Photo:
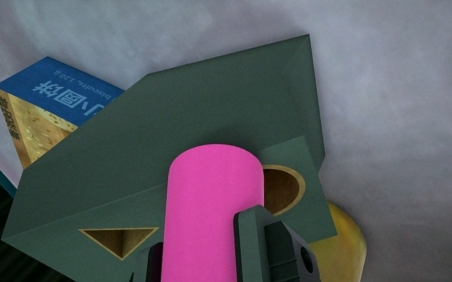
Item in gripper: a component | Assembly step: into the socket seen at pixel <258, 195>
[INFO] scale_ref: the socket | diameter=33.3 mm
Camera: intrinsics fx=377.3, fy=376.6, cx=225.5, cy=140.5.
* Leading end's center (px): (216,175)
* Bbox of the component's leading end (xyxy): [169, 143, 263, 201]
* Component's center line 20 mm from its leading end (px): (216,227)
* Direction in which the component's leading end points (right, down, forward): [-0.02, -0.73, 0.68]
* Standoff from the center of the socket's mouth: 6 mm
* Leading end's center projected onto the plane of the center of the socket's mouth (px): (214,162)
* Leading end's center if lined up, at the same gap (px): (260,207)
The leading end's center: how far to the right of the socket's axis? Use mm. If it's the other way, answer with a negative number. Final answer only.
-14
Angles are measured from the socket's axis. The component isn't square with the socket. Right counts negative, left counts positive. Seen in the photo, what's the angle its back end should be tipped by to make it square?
-6.0°
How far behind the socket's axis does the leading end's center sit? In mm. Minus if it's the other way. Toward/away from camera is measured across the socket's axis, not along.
-25
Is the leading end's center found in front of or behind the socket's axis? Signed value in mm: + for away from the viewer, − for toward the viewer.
-25
